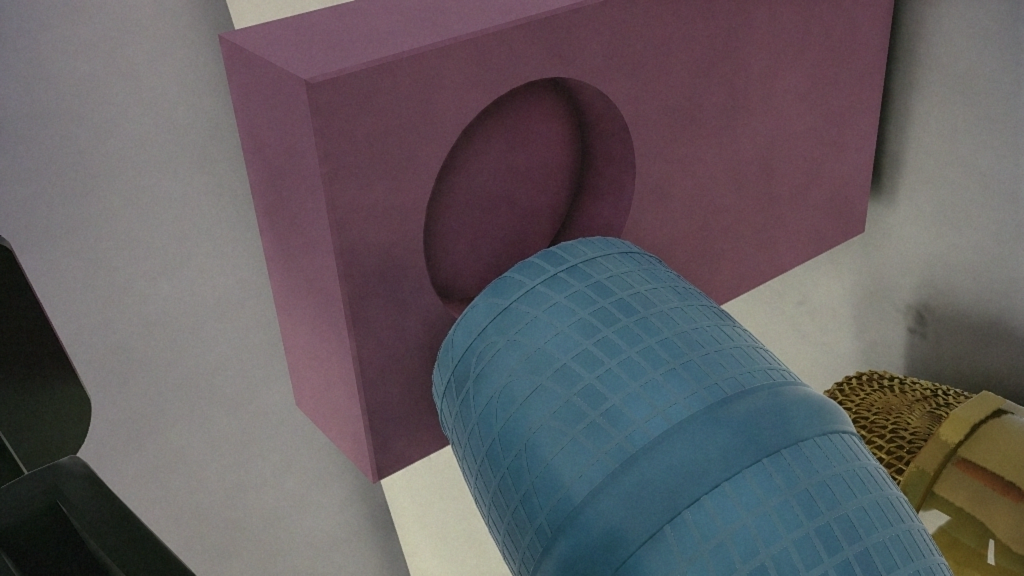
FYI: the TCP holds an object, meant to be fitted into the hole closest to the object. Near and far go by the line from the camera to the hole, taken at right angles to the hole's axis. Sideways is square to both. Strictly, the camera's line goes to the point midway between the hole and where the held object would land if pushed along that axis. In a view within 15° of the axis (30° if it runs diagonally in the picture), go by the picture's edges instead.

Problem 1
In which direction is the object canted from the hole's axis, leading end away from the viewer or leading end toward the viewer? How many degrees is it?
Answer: toward, 9 degrees

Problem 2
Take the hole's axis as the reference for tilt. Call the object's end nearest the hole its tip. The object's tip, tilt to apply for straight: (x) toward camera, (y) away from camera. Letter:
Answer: y

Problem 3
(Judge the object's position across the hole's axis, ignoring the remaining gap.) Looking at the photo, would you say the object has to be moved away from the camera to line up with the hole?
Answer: Yes

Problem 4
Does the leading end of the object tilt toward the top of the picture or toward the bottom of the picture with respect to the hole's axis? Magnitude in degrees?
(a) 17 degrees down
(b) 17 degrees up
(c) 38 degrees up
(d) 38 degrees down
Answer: b

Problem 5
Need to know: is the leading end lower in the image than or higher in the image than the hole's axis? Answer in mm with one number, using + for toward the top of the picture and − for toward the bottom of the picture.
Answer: -14.6

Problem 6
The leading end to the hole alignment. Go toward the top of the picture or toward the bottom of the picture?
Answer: up
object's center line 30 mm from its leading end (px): (660, 485)
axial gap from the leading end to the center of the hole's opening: 15.4 mm
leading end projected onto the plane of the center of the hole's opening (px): (473, 283)
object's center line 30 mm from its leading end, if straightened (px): (687, 424)
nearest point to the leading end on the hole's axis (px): (602, 244)
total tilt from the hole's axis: 19 degrees
